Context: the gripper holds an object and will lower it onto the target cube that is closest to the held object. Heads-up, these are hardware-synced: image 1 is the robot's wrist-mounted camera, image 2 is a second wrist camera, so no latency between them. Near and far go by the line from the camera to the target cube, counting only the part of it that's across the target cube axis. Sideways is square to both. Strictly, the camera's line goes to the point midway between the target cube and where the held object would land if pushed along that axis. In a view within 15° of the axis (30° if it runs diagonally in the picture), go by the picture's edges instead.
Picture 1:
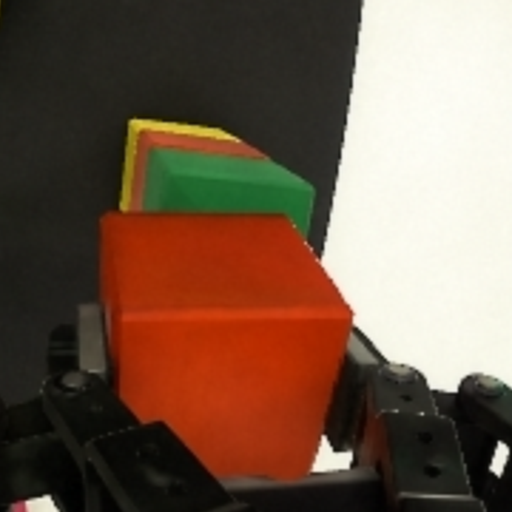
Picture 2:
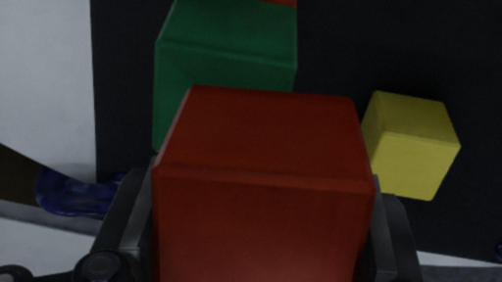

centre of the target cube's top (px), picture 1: [232, 253]
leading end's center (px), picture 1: [190, 293]
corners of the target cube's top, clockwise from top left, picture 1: [166, 170], [316, 187], [289, 328], [148, 318]
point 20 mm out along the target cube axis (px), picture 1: [248, 274]
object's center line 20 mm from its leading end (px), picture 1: [202, 334]
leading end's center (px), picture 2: [264, 160]
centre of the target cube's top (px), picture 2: [218, 112]
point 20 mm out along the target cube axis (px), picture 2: [211, 145]
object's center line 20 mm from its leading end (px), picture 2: [262, 195]
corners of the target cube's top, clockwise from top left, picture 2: [155, 43], [296, 65], [272, 171], [152, 152]
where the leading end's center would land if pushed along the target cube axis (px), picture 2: [268, 110]
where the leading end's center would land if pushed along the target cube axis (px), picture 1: [175, 261]
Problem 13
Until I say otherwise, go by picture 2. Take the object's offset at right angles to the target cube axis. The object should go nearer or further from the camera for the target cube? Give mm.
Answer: Further, 4 mm.
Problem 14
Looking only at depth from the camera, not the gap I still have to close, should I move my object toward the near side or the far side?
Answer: Toward the far side.
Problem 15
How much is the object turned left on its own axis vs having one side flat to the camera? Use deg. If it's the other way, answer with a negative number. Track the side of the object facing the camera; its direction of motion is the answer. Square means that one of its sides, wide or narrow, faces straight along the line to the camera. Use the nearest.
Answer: -1
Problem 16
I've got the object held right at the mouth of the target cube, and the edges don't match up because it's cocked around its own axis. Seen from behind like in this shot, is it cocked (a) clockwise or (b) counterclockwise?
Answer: b
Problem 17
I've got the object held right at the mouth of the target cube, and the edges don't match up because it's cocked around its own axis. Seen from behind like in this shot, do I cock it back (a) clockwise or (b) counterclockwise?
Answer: a
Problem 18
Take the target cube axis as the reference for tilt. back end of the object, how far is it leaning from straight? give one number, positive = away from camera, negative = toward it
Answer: -9°
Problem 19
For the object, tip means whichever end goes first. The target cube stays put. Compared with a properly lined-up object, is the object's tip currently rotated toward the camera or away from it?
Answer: The tip is rotated 9° away from the camera.
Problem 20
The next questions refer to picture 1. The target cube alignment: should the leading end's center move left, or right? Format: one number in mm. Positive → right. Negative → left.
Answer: +17
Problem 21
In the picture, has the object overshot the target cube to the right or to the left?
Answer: It has overshot to the left.
